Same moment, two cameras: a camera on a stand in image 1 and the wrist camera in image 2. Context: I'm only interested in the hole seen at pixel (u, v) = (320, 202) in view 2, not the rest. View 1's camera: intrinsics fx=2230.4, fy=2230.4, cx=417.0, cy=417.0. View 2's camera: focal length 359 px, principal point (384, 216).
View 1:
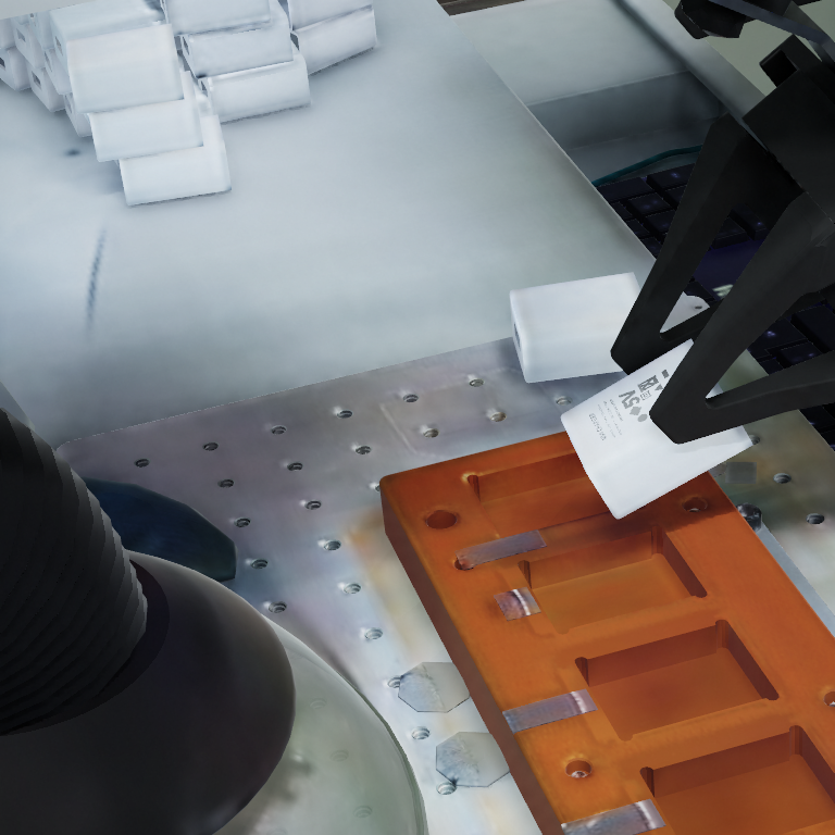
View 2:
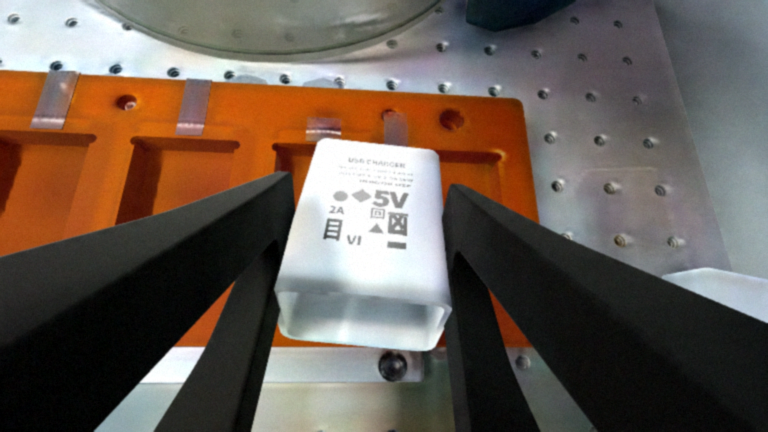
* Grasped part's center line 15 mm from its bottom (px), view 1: (649, 421)
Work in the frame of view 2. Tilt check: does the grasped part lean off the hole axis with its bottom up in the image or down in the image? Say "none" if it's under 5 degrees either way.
Down
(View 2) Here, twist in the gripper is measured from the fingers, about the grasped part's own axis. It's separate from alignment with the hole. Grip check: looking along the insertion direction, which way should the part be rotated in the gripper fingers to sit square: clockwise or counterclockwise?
Counterclockwise
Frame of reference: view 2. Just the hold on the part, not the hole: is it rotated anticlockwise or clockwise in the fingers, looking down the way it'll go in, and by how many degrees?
Clockwise, 2°
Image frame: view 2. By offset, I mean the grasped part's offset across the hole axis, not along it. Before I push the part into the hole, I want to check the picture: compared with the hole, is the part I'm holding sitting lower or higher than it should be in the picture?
lower
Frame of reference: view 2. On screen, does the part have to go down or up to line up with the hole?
Up
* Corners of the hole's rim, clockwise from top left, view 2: (272, 141), (374, 146), (373, 269), (258, 267)
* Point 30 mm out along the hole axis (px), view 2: (311, 165)
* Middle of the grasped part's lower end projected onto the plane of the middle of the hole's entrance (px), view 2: (363, 276)
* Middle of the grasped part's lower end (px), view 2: (366, 261)
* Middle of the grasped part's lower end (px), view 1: (669, 455)
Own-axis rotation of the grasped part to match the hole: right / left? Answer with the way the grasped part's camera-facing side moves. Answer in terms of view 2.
Right
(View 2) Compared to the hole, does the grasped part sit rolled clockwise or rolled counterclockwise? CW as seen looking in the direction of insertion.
Clockwise
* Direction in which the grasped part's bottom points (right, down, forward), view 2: [-0.09, 0.65, 0.75]
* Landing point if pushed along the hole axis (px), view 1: (672, 528)
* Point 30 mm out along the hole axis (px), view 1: (606, 496)
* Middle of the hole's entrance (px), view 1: (611, 578)
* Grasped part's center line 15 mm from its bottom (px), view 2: (370, 226)
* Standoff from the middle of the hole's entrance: 2.72 cm
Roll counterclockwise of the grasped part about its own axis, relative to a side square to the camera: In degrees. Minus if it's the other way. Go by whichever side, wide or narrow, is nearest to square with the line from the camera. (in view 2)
-1
